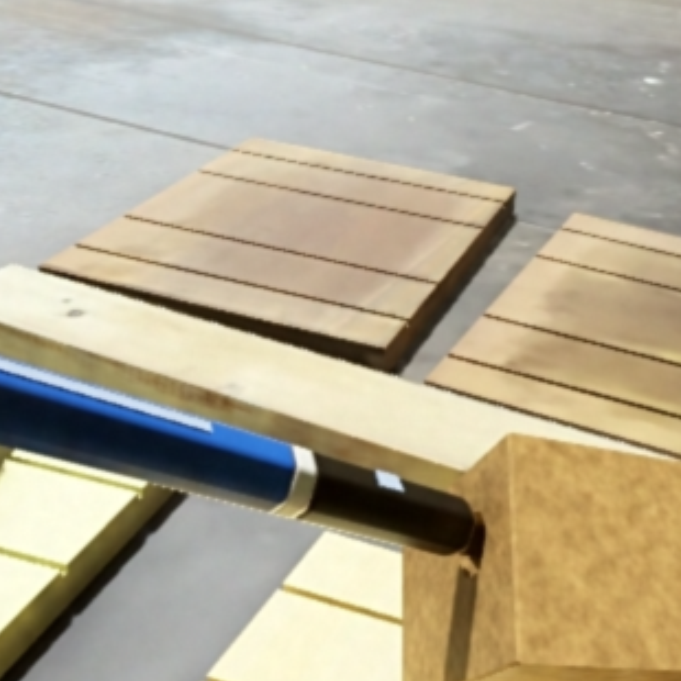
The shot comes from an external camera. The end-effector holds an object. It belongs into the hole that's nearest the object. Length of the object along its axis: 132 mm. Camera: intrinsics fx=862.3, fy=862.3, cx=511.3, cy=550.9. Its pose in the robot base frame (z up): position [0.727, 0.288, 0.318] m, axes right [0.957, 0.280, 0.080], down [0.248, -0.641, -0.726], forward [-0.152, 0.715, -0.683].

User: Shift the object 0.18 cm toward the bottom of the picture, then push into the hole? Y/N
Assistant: No. Tilt the object's tail end 7.3° toward the bottom of the picture and 11.1° further from the camera, pivoting on its leading end. Then make that move, and slide it straight in.

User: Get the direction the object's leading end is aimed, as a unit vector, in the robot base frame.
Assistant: [0.71, 0.51, -0.49]

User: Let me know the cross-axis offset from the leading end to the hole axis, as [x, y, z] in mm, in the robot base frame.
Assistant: [0.5, -1.4, -1.0]

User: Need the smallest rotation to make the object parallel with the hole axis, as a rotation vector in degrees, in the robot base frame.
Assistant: [6, -11, -4]

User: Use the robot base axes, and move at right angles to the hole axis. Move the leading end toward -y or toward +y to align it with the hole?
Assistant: -y

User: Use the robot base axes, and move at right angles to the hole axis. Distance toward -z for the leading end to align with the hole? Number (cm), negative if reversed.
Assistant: 0.10
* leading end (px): [464, 530]
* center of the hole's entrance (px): [471, 544]
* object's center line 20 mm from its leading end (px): [325, 491]
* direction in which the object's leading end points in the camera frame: [0.78, 0.21, 0.59]
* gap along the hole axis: 0.10 cm
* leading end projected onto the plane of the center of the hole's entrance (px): [472, 530]
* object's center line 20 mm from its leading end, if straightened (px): [311, 512]
